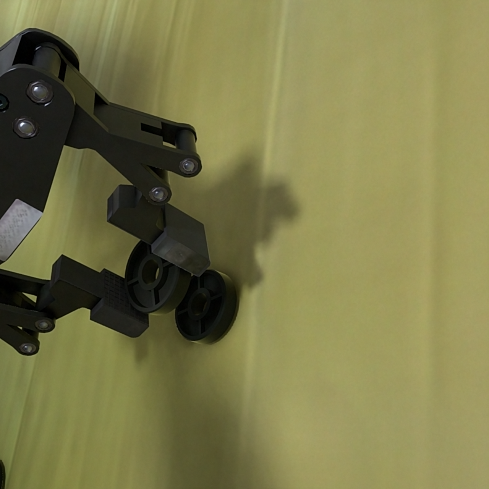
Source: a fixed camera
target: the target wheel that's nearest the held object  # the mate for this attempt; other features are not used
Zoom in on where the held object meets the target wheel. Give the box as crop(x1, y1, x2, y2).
crop(110, 220, 300, 410)
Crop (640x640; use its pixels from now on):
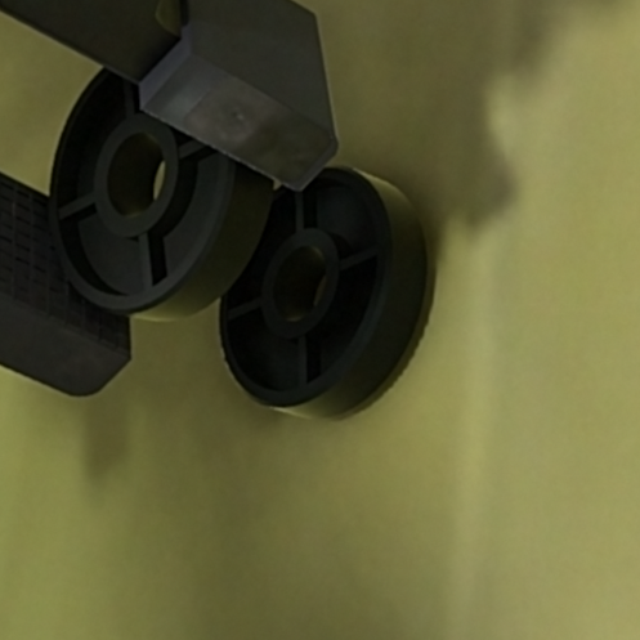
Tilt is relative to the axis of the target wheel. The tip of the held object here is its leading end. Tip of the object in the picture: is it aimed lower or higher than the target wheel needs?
higher
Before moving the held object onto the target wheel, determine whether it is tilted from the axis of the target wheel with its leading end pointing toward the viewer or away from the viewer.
Away
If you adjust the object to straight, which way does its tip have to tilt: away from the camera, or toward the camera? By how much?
Toward the camera, 6 degrees
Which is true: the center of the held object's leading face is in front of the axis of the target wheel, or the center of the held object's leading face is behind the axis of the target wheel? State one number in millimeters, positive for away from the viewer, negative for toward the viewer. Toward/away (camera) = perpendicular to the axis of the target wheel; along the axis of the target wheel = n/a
-4.8
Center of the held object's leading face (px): (182, 185)
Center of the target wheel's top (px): (299, 282)
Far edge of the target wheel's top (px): (227, 255)
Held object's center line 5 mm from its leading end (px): (144, 176)
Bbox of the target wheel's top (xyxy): [215, 162, 389, 407]
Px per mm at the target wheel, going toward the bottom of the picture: 9.4
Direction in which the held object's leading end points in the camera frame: [0.65, 0.20, 0.73]
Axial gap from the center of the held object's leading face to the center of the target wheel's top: 22.1 mm
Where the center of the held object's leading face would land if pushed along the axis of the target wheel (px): (343, 245)
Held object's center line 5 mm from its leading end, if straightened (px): (143, 170)
